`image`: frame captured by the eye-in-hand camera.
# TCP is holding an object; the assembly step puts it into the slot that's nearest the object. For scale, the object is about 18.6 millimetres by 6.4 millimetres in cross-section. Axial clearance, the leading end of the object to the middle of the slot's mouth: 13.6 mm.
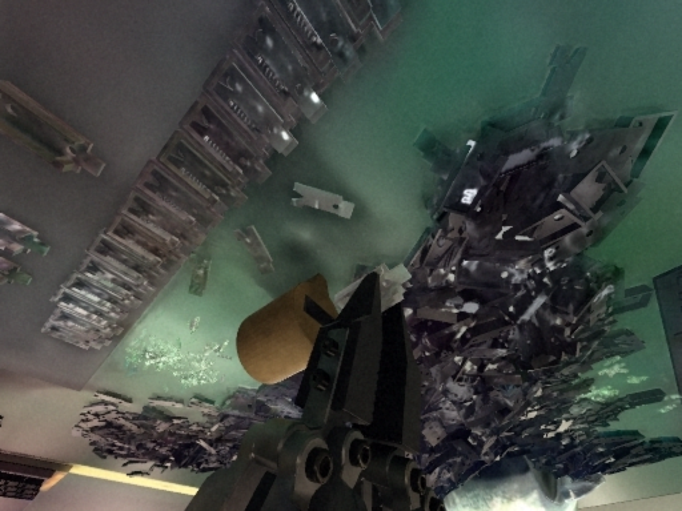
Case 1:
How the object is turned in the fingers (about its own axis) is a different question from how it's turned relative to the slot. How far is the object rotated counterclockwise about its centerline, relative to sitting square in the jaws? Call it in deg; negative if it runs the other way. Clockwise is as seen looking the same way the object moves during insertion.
-11
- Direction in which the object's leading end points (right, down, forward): [-0.79, 0.56, 0.27]
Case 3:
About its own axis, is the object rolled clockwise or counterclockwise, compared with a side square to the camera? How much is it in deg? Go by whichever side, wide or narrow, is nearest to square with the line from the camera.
Counterclockwise, 29 deg
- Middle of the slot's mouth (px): (320, 315)
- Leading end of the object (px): (344, 311)
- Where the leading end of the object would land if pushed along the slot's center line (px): (324, 322)
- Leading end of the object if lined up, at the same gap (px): (340, 304)
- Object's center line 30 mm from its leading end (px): (393, 281)
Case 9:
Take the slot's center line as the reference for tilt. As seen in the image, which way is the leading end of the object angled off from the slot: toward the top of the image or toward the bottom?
bottom
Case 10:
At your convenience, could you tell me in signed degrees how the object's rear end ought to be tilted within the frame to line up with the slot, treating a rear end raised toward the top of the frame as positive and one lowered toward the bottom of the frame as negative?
-3°
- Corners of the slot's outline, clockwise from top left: (307, 296), (333, 319), (333, 333), (305, 311)
